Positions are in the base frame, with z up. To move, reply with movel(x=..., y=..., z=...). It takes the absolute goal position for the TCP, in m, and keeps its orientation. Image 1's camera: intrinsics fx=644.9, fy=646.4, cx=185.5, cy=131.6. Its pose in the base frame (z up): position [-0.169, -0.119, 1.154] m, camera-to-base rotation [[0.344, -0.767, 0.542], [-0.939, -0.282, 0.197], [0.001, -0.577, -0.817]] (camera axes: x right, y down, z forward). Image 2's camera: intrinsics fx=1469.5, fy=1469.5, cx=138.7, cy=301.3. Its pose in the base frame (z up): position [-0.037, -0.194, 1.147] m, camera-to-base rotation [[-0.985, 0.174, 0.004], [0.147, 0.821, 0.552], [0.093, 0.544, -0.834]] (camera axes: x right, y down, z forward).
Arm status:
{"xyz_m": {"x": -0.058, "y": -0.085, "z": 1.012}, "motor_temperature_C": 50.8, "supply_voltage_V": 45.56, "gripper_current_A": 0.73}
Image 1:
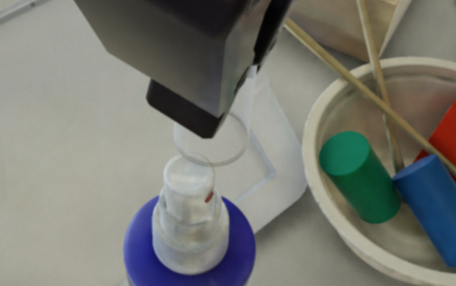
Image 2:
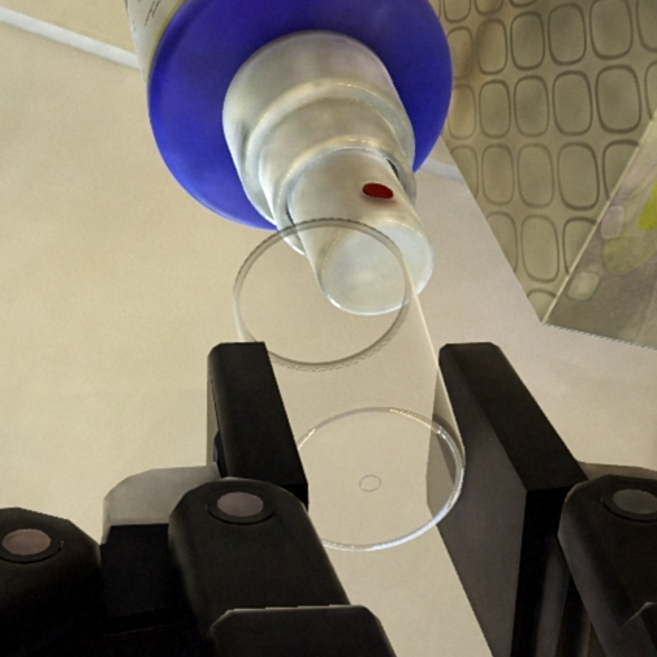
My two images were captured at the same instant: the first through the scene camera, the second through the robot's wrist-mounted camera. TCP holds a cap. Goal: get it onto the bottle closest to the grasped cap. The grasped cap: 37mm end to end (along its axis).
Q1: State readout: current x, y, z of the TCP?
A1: {"x": -0.058, "y": -0.085, "z": 1.012}

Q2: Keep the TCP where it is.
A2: movel(x=-0.058, y=-0.085, z=1.012)
